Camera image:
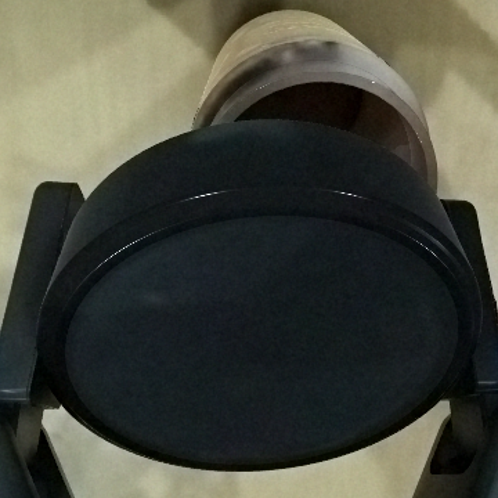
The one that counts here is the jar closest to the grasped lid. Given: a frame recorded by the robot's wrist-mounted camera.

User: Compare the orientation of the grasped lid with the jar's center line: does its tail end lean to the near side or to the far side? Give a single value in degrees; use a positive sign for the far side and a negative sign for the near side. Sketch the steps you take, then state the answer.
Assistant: Leading end at (265, 284)
10 mm back along its center line: (267, 326)
If it were straight, that would be at (266, 316)
The difference has a component of 11.0 px to the far side
At about 4.69 px/mm, that's 11.0 / 4.69 = 2.3 mm
Its tail end leans asin(2.3 / 10) = 13° that way, so its leading end points to the near side
Final answer: 13
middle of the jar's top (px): (319, 191)
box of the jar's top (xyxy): [195, 70, 438, 295]
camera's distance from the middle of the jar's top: 14.6 cm
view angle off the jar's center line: 25 deg
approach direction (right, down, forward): [-0.10, -0.34, 0.94]
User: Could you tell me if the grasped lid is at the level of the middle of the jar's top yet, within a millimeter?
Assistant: no
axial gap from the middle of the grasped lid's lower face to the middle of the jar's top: 42.8 mm
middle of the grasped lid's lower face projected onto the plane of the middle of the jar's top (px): (262, 193)
